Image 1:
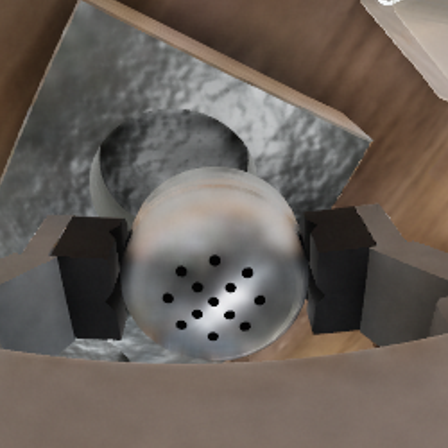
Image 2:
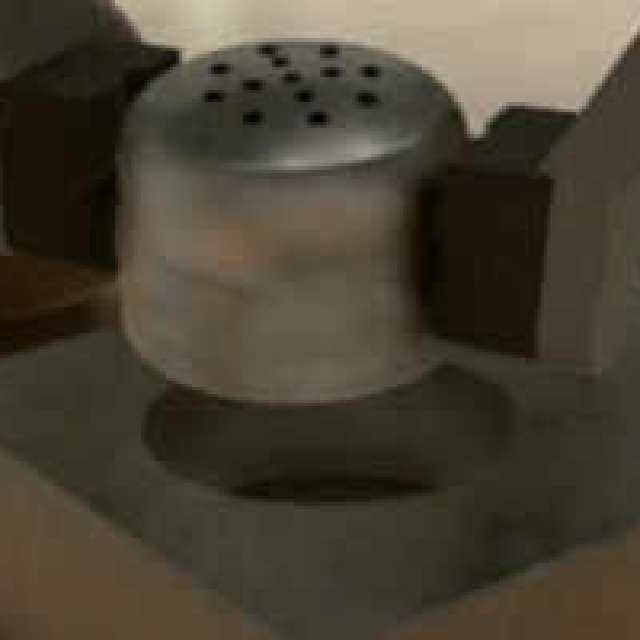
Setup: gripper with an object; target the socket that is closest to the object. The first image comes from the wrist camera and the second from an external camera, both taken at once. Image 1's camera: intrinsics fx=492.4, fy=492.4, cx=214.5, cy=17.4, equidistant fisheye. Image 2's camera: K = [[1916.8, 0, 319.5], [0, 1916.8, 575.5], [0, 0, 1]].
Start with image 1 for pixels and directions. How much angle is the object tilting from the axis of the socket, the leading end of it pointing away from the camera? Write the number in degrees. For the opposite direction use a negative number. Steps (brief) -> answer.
Leading end at (215, 245)
20 mm back along its center line: (214, 294)
If it were straight, that would be at (224, 309)
The difference has a component of 14.9 px toward the camera
At about 4.67 px/mm, that's 14.9 / 4.67 = 3.2 mm
Its rear end leans asin(3.2 / 20) = 9° that way, so its leading end points away from the camera
Answer: 9

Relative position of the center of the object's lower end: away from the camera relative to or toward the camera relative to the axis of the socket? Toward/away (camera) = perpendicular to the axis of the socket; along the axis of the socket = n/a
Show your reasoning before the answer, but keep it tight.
Image 1: leading end at (215, 245), socket at (173, 188)
Image 2: leading end at (298, 305), socket at (329, 419)
Let g be the gap along the axis, d the offset away from image 1's camera, and s the offset to the right in image 1
s ≈ 7.3 mm
In image 1 it looks 11.4 mm out along the axis: 0.43 g + 0.9 d - 0.08 s = 11.4
In image 2 it looks 10.6 mm out along the axis: 0.91 g + 0.38 d + 0.16 s = 10.6
Solving: g = 6.0 mm, d = 10.4 mm
Answer: Away

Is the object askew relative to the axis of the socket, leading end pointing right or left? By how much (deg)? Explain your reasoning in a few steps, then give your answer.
Leading end at (215, 245)
20 mm back along its center line: (214, 294)
If it were straight, that would be at (224, 309)
The difference has a component of 9.9 px left
At about 6.36 px/mm, that's 9.9 / 6.36 = 1.6 mm
Its rear end leans asin(1.6 / 20) = 5° that way, so its leading end points right
Answer: 5° right

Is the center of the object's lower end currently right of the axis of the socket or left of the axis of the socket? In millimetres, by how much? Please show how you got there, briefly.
Leading end at (215, 245), socket at (173, 188)
Gap along the axis ≈ 6.0 mm
Pushed straight in, it lands at (213, 230)
Its miss has a component of 36.5 px right
Scale that way ≈ 4.98 px/mm
Offset = 36.5 / 4.98 = 7.3 mm
Answer: 7.3 mm right
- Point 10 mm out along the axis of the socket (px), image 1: (173, 212)
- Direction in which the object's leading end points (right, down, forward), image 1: [0.01, 0.05, 1.00]
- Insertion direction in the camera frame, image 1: [-0.07, -0.10, 0.99]
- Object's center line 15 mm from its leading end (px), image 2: (294, 157)
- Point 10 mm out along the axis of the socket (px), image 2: (327, 313)
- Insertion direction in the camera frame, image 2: [0.03, 0.87, 0.48]
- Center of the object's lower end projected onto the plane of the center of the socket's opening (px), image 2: (300, 365)

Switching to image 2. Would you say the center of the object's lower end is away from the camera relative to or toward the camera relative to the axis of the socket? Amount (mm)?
12.4 mm away

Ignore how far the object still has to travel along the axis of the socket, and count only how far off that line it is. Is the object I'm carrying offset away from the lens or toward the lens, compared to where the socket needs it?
It's offset away from the lens.
